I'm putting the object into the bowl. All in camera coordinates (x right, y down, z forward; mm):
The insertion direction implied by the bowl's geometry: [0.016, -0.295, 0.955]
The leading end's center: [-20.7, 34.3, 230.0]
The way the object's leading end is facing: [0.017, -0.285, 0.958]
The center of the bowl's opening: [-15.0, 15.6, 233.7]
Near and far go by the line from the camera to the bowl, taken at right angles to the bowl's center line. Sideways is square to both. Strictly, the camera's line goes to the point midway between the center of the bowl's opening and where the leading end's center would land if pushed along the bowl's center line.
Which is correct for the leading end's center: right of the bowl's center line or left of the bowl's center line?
left

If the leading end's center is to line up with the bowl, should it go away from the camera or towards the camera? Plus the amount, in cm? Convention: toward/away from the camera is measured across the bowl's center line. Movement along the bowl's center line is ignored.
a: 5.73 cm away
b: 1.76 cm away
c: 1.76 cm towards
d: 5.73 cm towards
c

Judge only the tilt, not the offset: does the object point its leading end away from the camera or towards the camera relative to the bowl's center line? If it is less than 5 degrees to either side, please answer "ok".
ok
